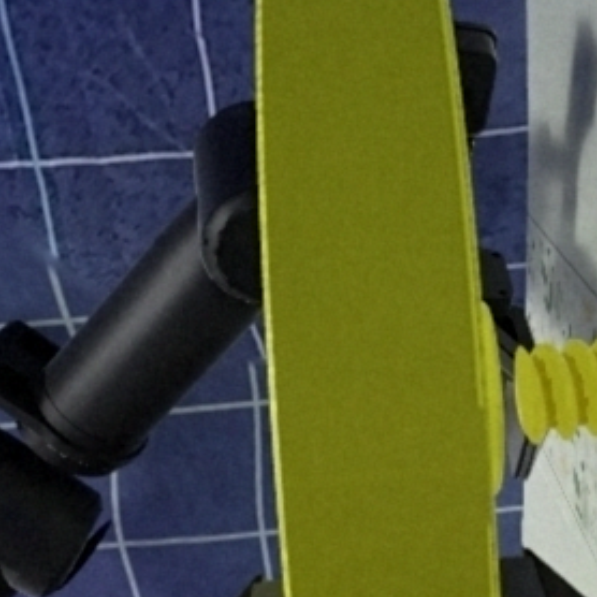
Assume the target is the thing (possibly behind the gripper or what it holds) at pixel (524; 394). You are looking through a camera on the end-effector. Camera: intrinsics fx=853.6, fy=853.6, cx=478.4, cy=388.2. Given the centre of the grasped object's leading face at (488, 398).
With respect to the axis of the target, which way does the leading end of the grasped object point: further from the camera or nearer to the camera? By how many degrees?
2° nearer

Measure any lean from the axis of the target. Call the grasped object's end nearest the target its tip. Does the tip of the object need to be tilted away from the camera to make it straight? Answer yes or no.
yes

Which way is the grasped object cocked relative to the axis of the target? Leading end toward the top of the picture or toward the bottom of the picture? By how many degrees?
1° down

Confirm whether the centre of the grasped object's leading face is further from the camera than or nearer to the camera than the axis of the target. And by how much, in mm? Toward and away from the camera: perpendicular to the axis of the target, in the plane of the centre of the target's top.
Hard to tell from this view: somewhere between 9.0 mm nearer and 1.0 mm further. I'd look again from closer, or from another side.

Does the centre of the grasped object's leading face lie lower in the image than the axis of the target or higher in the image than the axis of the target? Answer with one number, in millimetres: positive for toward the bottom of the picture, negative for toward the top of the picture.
0.2
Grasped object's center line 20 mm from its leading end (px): (394, 404)
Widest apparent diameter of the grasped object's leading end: 194 px
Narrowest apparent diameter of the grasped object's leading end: 26 px
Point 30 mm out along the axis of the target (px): (386, 406)
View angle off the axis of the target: 78°
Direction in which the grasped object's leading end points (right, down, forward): [0.99, -0.07, 0.12]
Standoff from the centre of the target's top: 8.3 mm
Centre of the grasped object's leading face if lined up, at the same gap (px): (486, 397)
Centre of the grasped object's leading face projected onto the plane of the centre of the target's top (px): (527, 394)
